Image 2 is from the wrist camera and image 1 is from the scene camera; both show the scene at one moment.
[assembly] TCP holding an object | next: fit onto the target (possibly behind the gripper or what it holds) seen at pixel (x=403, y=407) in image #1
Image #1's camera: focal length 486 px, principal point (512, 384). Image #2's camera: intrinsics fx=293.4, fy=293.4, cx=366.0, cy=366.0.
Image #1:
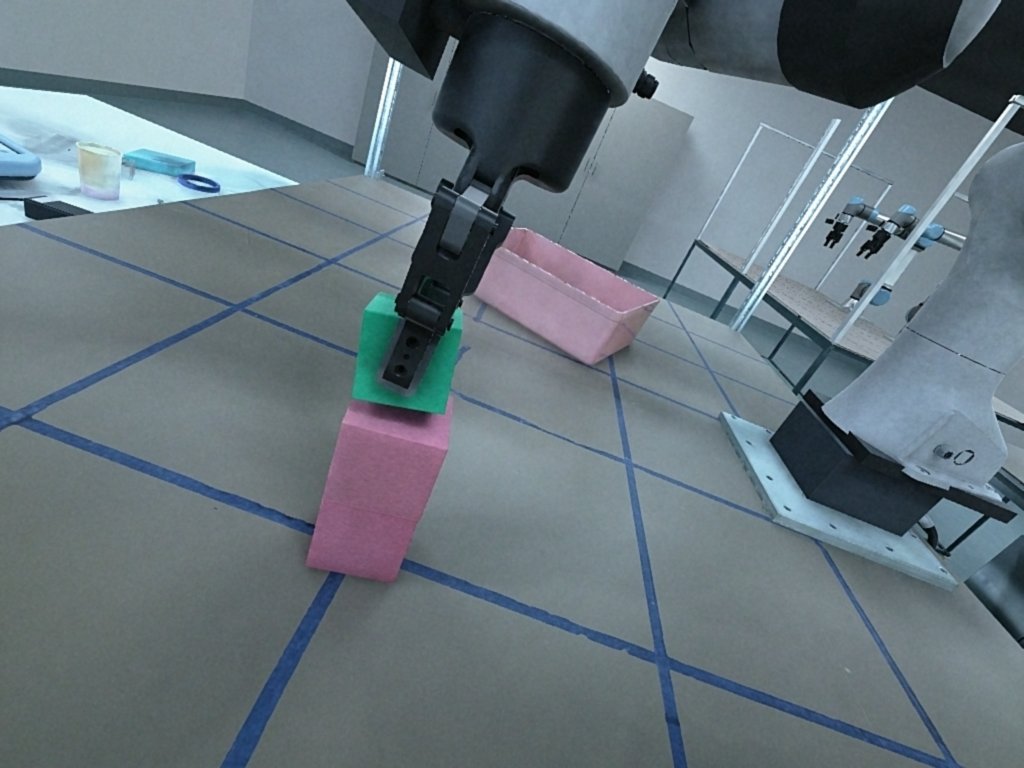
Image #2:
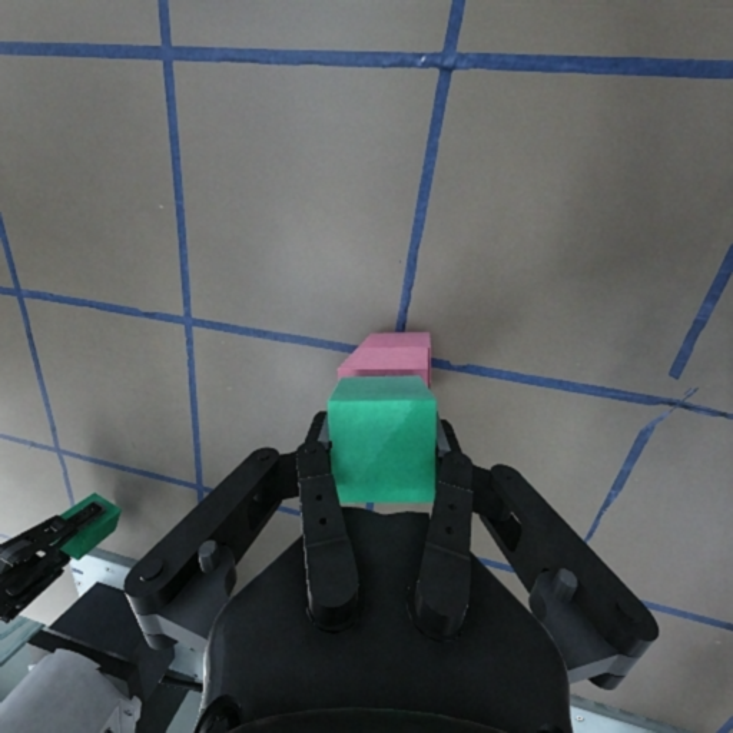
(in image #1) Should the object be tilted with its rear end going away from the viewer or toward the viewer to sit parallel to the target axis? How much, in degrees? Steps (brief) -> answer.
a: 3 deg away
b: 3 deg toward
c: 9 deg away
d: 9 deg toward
If it were straight, the object would be seen about 58° from end-on
It's seen about 67° from end-on
Its rear end leans 67 - 58 = 9° away from the viewer, so its leading end points toward the viewer
Answer: d
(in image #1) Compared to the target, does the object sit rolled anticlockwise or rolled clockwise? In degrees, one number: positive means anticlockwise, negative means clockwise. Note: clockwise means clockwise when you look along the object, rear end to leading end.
-1
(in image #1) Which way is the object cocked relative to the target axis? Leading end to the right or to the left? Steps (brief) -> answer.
Leading end at (403, 390)
10 mm back along its center line: (406, 375)
If it were straight, that would be at (408, 376)
The difference has a component of 2.2 px to the left
At about 1.77 px/mm, that's 2.2 / 1.77 = 1.2 mm
Its rear end leans asin(1.2 / 10) = 7° that way, so its leading end points to the right
Answer: Right
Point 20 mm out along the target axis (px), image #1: (412, 379)
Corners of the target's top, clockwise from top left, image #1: (363, 369), (453, 396), (448, 450), (341, 421)
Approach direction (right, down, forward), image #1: [-0.36, 0.82, 0.45]
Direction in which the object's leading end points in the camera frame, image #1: [-0.23, 0.91, 0.33]
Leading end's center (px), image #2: (381, 415)
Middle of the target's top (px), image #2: (382, 412)
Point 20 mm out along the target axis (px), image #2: (378, 427)
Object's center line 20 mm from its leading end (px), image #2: (381, 428)
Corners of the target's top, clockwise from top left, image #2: (336, 368), (428, 369), (427, 454), (343, 448)
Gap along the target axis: 10.8 mm
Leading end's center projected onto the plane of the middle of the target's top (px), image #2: (383, 408)
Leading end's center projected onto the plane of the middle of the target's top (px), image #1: (399, 405)
